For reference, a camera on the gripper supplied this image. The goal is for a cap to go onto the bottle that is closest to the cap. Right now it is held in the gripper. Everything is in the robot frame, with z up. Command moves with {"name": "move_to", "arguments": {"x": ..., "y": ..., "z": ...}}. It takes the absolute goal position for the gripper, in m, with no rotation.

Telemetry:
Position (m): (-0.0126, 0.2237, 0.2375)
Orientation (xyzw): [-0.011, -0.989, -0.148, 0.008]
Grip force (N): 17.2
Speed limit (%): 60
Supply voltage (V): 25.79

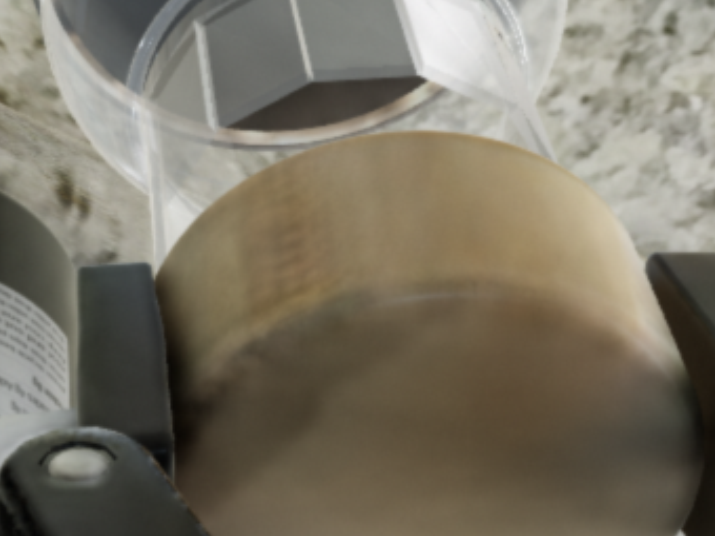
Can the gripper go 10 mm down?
{"name": "move_to", "arguments": {"x": -0.0126, "y": 0.2237, "z": 0.2275}}
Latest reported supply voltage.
25.79 V
